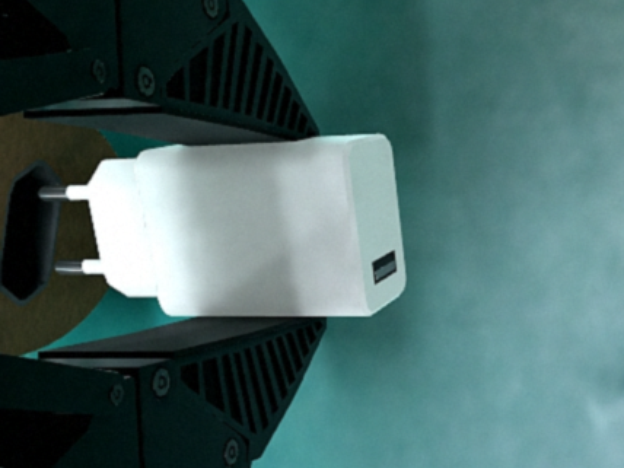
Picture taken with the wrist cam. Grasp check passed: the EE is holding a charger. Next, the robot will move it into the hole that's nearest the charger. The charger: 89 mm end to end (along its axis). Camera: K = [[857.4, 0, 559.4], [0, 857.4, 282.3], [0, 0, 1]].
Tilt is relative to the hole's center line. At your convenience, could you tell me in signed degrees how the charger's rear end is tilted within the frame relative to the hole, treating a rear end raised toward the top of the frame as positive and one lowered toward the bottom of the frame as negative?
+15°
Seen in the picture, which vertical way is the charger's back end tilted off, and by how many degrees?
Up, 15°
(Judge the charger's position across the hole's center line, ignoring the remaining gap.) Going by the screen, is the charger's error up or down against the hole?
The error is up on the screen.
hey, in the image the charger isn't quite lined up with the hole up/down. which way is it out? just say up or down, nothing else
up
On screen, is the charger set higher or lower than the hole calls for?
higher
